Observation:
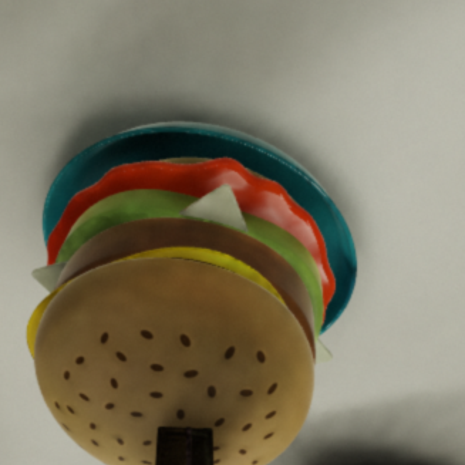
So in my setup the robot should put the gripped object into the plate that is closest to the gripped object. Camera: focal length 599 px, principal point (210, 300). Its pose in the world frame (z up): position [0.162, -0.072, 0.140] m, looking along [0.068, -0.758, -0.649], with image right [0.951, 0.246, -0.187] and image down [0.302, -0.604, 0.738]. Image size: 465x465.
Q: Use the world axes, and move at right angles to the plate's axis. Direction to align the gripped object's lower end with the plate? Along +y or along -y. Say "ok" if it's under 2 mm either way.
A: -y
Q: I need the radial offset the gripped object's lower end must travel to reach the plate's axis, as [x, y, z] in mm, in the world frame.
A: [-0.3, -10.2, 0.0]
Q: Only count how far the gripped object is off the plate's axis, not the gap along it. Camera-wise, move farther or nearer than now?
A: Farther
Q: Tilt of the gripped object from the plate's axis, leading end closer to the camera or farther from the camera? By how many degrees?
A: 9° farther
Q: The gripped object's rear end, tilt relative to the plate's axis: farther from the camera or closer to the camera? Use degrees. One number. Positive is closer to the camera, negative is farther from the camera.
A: 9
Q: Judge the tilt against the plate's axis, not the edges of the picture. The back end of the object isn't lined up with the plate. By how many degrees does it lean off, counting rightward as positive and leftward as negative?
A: +3°
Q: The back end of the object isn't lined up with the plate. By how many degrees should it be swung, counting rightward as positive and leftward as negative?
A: -3°
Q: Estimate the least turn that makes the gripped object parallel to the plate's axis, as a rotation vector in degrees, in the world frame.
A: [9, -3, 0]
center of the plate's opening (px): (194, 266)
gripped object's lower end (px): (198, 262)
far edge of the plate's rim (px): (170, 351)
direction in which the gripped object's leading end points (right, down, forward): [0.10, -0.64, 0.76]
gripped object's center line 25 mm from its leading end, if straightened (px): (179, 327)
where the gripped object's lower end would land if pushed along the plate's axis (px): (203, 245)
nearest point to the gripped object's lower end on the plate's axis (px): (189, 283)
